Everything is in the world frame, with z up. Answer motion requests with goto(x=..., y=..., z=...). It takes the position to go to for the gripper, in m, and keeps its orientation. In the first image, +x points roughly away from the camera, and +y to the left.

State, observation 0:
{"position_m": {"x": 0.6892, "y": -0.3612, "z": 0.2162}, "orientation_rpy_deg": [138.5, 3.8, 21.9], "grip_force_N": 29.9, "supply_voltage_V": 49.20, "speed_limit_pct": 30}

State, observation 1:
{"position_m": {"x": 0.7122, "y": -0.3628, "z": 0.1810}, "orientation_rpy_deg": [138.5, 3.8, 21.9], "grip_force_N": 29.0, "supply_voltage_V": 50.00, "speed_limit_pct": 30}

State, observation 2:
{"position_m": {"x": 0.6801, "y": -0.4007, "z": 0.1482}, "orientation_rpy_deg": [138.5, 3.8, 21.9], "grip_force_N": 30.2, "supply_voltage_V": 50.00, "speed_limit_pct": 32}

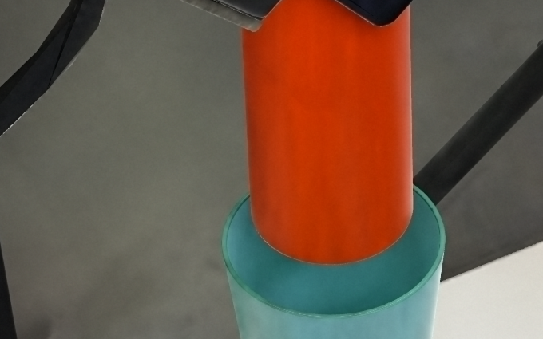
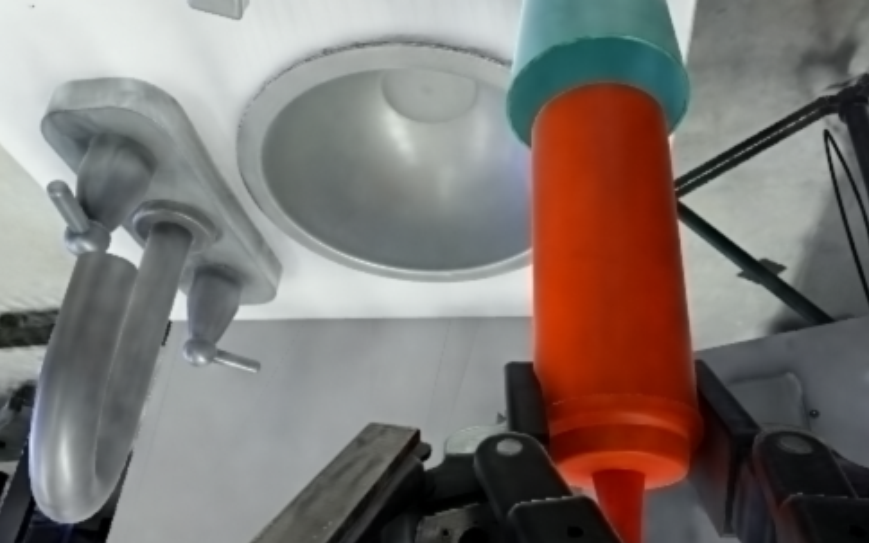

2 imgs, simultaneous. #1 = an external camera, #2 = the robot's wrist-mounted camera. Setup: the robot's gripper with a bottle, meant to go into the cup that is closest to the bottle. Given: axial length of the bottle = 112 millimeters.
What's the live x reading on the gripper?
0.6801
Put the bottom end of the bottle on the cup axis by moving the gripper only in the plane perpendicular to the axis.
goto(x=0.6799, y=-0.4007, z=0.1482)
